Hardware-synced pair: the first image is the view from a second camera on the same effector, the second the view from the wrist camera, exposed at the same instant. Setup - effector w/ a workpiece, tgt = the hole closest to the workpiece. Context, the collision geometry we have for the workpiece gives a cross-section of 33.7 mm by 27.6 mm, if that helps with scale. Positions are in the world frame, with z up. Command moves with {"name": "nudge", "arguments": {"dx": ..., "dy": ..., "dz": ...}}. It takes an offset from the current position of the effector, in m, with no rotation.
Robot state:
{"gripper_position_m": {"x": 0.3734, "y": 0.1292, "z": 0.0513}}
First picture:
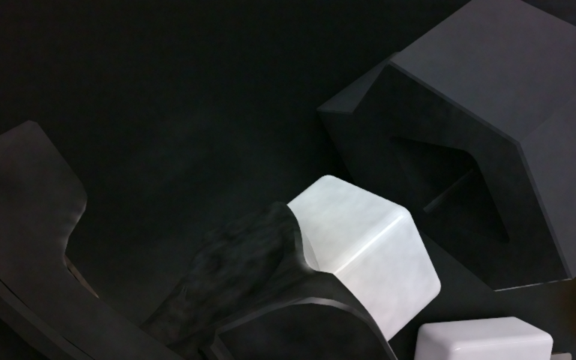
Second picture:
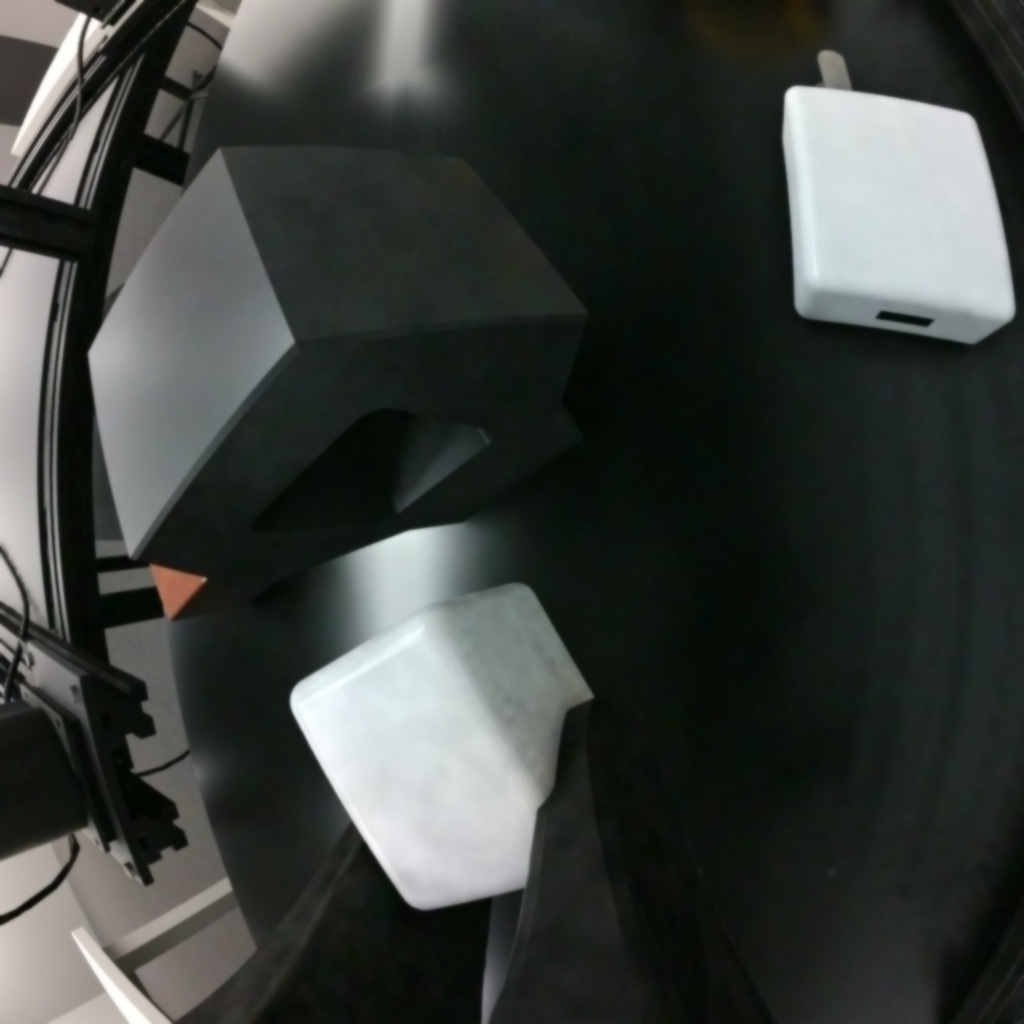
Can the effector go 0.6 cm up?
{"name": "nudge", "arguments": {"dx": 0.0000, "dy": 0.0000, "dz": 0.0060}}
